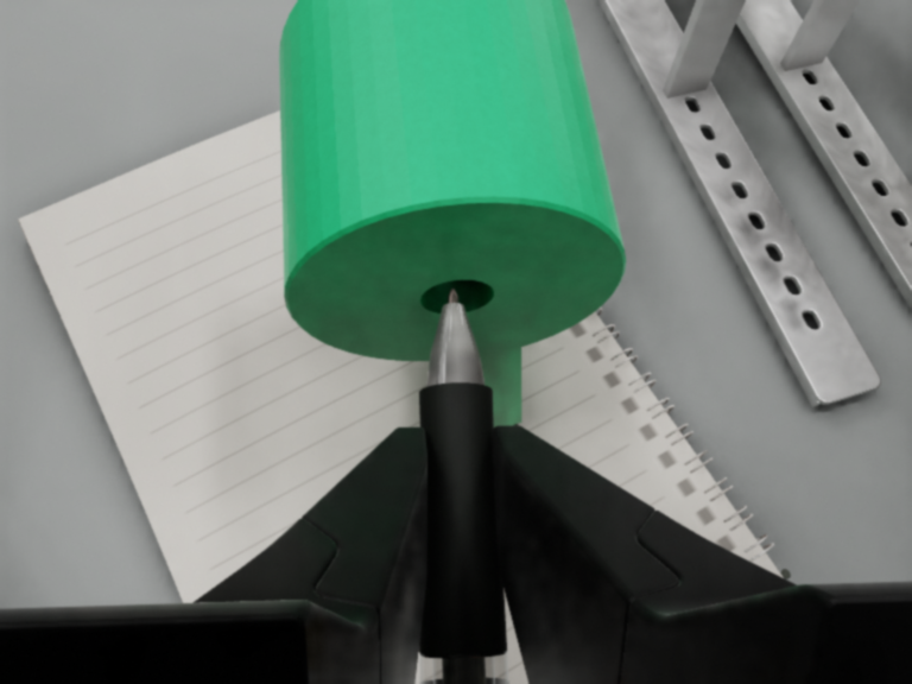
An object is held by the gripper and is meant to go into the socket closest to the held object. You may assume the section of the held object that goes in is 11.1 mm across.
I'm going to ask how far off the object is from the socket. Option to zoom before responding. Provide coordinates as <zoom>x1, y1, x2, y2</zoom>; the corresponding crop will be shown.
<zoom>230, 170, 570, 510</zoom>
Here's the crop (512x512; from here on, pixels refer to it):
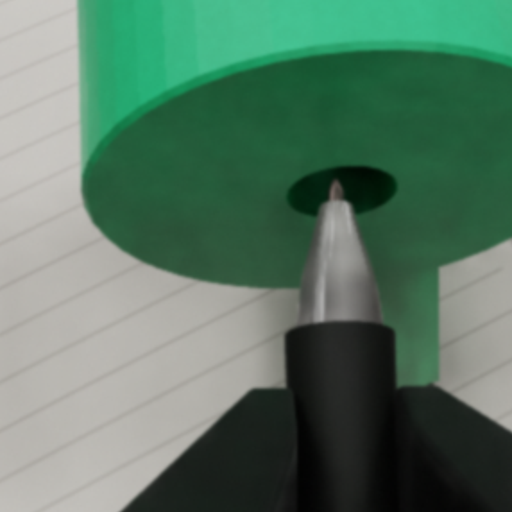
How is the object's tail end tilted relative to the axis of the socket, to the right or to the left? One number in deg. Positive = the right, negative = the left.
-5
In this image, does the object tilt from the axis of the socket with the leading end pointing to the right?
Yes
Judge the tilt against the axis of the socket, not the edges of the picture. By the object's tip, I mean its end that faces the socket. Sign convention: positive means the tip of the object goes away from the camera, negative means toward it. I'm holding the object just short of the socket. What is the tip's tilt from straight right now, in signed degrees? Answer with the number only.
-5
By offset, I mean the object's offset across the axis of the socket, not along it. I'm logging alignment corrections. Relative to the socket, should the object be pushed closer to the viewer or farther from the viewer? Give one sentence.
It should be pushed farther from the viewer.
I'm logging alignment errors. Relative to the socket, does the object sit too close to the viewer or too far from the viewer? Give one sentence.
It sits too close to the viewer.
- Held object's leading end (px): (335, 179)
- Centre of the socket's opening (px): (342, 192)
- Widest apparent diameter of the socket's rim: 112 px
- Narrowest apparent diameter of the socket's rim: 50 px
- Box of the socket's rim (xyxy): [286, 165, 397, 217]
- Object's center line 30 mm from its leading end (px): (343, 468)
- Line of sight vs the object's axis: 68°
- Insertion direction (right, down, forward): [-0.11, -0.91, 0.39]
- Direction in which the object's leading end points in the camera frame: [-0.03, -0.95, 0.31]
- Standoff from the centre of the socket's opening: 1.1 mm
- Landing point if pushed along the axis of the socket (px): (334, 170)
